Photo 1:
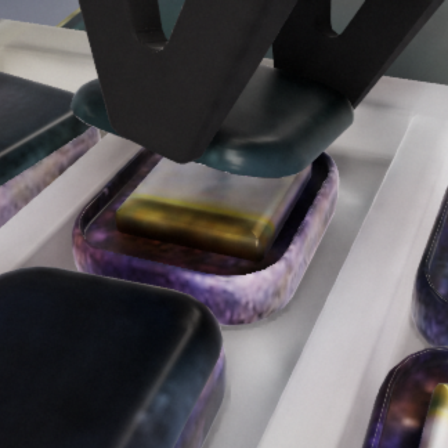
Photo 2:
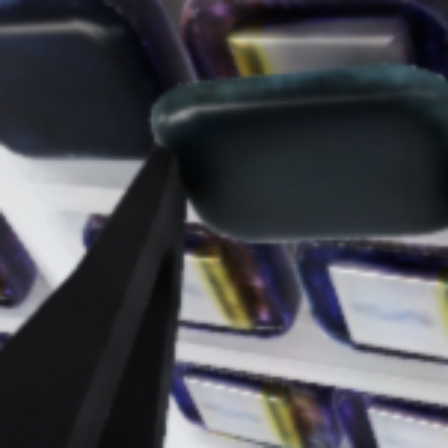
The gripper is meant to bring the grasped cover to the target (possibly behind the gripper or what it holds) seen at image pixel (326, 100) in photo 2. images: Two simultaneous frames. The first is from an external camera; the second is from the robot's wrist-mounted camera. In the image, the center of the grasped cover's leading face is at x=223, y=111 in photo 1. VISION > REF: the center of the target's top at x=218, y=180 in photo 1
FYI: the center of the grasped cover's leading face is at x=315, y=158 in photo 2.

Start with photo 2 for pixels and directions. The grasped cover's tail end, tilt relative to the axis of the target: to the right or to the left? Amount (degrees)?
13° right
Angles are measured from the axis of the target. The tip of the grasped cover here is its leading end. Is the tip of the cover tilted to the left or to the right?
The tip is tilted to the left.
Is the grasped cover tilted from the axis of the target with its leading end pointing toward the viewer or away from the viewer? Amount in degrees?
1° toward
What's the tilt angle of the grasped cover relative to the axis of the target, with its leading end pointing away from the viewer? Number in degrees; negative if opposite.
-1
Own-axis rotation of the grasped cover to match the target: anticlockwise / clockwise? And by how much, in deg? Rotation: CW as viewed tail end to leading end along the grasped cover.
3° anticlockwise
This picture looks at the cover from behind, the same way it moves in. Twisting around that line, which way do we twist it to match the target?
Counterclockwise.
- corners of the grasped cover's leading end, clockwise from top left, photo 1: x=42, y=111, x=183, y=54, x=366, y=111, x=282, y=192
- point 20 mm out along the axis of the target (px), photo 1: x=213, y=73
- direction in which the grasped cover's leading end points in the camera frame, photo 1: [-0.20, 0.84, 0.50]
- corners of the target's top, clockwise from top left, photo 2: x=221, y=36, x=399, y=32, x=428, y=162, x=267, y=155
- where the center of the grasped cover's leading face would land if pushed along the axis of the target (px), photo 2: x=339, y=103
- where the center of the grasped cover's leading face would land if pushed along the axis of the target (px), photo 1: x=225, y=176
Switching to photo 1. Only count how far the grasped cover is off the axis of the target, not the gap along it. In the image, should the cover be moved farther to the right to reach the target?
No
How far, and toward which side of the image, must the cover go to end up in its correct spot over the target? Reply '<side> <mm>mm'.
left 1.4mm
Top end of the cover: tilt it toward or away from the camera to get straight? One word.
toward
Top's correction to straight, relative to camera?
7° toward the camera.
